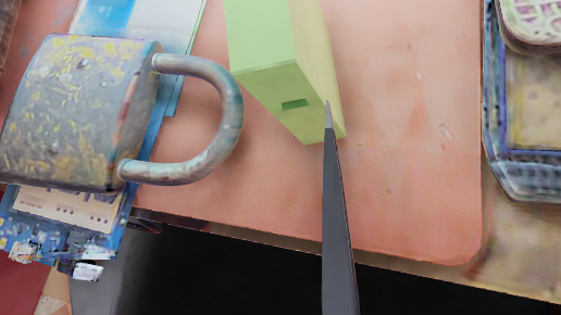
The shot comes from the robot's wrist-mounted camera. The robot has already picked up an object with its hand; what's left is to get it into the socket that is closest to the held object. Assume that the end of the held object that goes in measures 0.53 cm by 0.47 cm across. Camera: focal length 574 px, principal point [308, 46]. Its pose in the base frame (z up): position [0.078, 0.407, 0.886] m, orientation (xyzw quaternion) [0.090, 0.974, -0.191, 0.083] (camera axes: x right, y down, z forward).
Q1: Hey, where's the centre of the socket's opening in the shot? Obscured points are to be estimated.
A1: [293, 104]

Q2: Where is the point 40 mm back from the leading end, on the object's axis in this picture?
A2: [338, 278]

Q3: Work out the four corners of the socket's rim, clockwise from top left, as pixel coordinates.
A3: [276, 103], [304, 98], [310, 105], [282, 110]

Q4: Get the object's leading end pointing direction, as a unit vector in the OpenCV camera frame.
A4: [-0.04, -0.92, 0.40]

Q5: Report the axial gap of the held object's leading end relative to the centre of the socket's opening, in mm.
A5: 1.0 mm

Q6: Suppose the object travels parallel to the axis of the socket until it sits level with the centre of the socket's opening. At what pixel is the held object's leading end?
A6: [327, 97]

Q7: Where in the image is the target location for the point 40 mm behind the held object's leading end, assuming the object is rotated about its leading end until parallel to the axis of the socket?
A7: [356, 276]

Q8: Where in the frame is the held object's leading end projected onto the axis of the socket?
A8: [294, 108]

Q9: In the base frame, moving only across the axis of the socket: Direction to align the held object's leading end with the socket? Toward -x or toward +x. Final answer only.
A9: +x

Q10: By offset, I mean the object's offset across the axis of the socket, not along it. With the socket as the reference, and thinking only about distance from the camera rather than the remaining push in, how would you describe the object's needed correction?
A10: Further from the camera

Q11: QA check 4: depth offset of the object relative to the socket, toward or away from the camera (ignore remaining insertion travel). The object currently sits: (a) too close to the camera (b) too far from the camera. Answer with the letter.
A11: a

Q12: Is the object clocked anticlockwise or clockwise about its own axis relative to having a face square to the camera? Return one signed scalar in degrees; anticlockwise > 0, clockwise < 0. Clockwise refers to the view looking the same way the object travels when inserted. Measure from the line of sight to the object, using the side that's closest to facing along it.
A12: 12

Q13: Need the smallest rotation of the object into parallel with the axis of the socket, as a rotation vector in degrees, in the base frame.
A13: [-2, 0, 5]

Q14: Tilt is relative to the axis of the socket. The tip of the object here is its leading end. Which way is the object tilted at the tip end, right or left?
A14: Right

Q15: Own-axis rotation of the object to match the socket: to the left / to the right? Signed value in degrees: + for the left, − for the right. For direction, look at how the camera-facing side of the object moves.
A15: -3

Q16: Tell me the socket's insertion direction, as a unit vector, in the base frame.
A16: [0.00, -1.00, 0.00]
